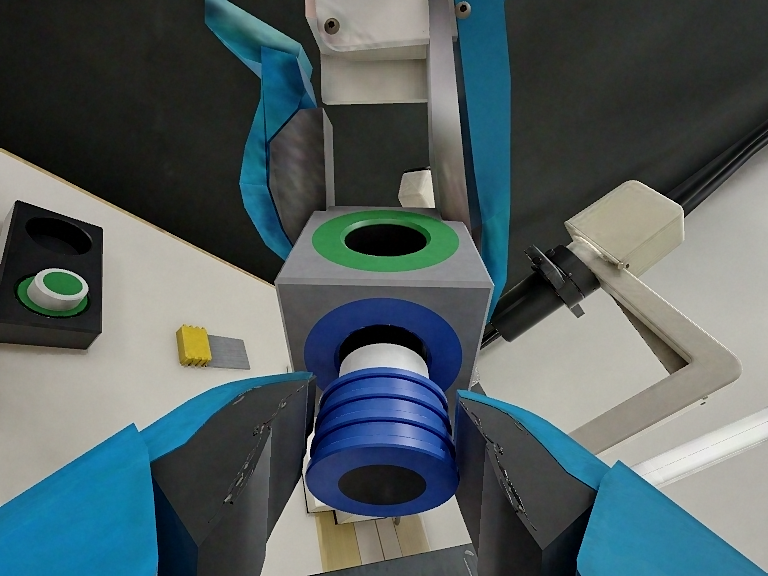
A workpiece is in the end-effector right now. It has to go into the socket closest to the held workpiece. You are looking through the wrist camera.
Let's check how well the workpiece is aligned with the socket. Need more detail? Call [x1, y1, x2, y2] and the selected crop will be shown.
[220, 280, 510, 570]
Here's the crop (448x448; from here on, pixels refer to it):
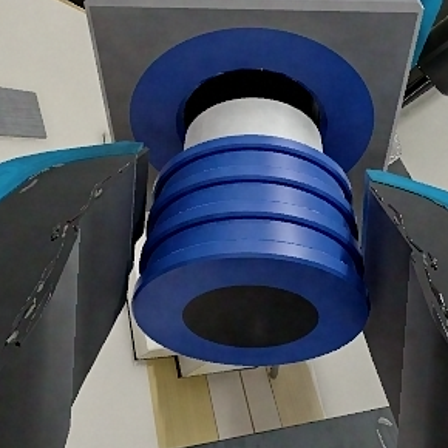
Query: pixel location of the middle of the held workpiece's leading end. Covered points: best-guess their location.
(253, 143)
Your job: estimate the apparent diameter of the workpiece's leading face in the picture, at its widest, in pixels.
135
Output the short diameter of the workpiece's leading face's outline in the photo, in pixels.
89
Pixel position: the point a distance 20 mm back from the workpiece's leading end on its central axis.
(252, 220)
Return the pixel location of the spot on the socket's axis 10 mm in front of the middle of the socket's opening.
(250, 159)
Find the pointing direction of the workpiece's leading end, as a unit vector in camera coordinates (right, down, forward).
[0.01, -0.59, 0.81]
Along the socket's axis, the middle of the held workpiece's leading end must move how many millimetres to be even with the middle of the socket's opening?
3 mm
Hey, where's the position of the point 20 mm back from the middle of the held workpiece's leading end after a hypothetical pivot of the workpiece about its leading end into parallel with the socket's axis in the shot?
(251, 217)
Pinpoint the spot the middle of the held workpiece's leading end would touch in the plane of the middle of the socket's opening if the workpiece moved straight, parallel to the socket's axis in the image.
(253, 134)
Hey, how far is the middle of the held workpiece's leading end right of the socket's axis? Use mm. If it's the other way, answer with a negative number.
1
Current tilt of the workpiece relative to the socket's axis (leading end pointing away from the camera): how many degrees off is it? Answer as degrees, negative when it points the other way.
-3
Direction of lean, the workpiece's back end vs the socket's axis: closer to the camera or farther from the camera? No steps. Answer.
Farther
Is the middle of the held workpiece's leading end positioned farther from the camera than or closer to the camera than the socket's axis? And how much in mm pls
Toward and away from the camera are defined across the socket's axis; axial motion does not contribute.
3 mm farther
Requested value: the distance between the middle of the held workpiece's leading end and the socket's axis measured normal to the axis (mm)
3
